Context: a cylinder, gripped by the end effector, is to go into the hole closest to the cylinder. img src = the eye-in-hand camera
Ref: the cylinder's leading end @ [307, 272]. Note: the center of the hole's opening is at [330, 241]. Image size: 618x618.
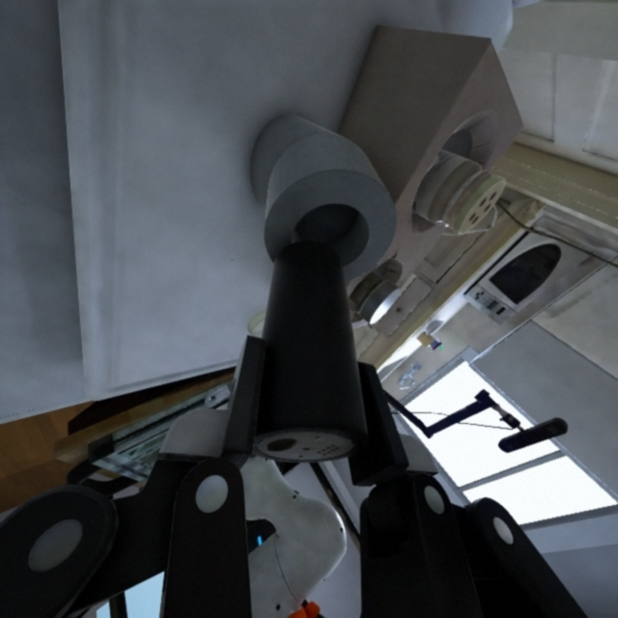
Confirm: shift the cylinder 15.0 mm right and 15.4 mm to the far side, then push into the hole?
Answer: Not yet. That move goes the wrong way. Tilt the cylinder's rear end 2° right and 9° to the far side, pivoting on its leading end. Move the cylinder 15.0 mm right and 15.4 mm to the near side. Then push it straight in.
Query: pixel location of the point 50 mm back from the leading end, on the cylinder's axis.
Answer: [308, 338]
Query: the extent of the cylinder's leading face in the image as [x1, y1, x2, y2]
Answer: [273, 239, 342, 297]
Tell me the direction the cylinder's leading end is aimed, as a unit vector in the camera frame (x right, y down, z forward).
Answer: [-0.01, -0.69, 0.72]
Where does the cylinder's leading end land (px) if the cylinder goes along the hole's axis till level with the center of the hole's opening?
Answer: [307, 266]
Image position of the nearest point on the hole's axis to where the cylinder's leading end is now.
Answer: [331, 246]
